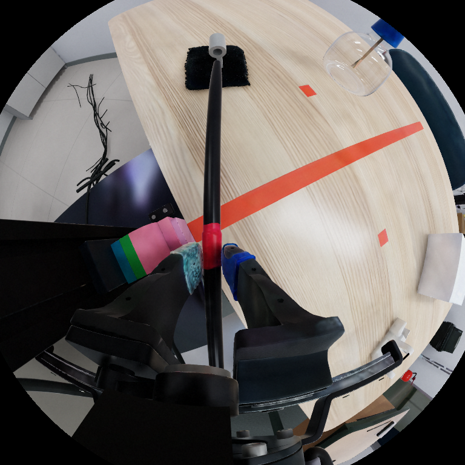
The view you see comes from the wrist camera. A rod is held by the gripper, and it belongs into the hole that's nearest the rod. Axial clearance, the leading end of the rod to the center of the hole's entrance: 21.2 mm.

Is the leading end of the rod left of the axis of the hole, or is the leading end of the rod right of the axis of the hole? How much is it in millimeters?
0.6 mm left

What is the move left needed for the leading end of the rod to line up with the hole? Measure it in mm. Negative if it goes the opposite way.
-0.6

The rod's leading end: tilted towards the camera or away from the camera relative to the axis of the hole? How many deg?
3° away

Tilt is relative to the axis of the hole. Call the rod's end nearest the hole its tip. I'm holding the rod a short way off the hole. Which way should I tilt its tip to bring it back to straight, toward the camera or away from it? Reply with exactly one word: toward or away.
toward
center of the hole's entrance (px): (217, 52)
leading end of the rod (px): (217, 61)
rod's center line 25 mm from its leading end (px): (216, 74)
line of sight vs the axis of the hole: 33°
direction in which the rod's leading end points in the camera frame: [-0.01, -1.00, 0.04]
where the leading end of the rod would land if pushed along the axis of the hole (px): (217, 52)
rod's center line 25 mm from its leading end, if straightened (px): (217, 75)
